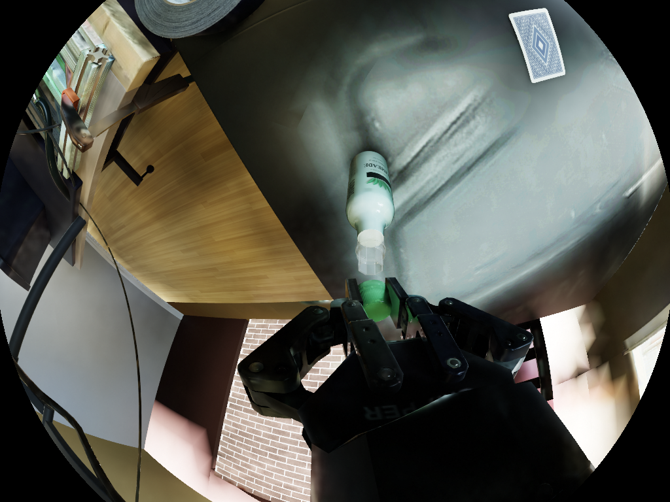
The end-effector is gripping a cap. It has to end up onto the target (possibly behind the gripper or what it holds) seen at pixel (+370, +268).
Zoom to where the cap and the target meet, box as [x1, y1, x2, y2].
[330, 230, 430, 330]
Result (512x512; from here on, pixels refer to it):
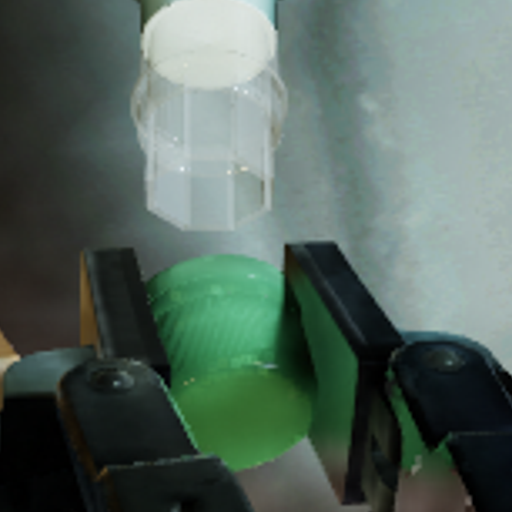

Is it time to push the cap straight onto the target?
No. Swing the cap's back end 10° left and 10° away from the camera, pivoting on its leading end. Then slide it straight on.

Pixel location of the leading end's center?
(209, 314)

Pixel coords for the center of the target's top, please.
(209, 194)

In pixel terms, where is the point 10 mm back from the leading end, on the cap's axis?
(221, 368)

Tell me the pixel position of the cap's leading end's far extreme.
(210, 368)

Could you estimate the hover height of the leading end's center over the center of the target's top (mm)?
21.5

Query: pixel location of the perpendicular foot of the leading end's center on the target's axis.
(208, 315)

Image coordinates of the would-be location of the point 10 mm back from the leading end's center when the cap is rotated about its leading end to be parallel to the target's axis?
(208, 376)

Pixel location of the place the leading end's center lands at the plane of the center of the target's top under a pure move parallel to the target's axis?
(209, 192)

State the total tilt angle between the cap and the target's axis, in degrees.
14

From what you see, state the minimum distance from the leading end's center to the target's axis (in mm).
0.4
